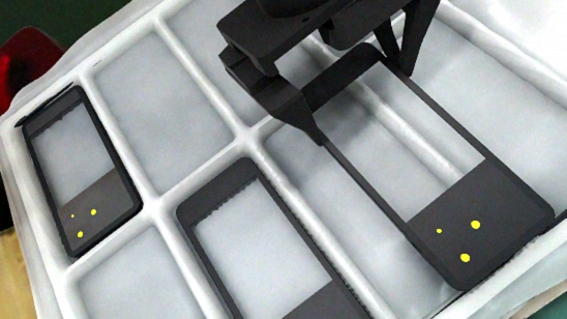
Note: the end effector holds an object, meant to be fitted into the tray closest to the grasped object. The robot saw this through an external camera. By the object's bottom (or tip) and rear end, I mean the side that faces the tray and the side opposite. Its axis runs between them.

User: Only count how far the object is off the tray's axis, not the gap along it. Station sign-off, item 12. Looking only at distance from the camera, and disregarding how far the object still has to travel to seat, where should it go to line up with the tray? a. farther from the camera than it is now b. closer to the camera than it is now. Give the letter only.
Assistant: b

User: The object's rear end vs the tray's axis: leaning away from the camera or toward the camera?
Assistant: toward

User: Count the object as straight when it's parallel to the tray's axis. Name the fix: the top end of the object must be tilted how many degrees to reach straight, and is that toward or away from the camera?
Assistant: 5.0 degrees away from the camera

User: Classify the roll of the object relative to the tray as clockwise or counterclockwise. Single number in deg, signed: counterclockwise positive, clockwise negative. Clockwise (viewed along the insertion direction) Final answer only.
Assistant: 1.0

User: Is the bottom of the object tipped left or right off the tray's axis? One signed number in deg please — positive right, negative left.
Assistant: -5.5

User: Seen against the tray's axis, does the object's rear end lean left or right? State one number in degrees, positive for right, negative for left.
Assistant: 5.5

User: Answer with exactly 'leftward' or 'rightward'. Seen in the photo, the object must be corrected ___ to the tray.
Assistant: leftward

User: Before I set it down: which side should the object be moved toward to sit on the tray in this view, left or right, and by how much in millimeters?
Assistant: Left, 23.0 millimeters
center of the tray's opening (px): (367, 183)
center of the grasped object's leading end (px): (406, 154)
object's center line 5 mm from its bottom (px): (407, 152)
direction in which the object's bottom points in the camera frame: [0.22, 0.31, 0.92]
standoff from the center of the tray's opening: 12.5 mm
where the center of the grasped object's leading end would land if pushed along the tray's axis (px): (404, 161)
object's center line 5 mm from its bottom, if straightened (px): (406, 152)
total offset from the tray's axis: 29.9 mm
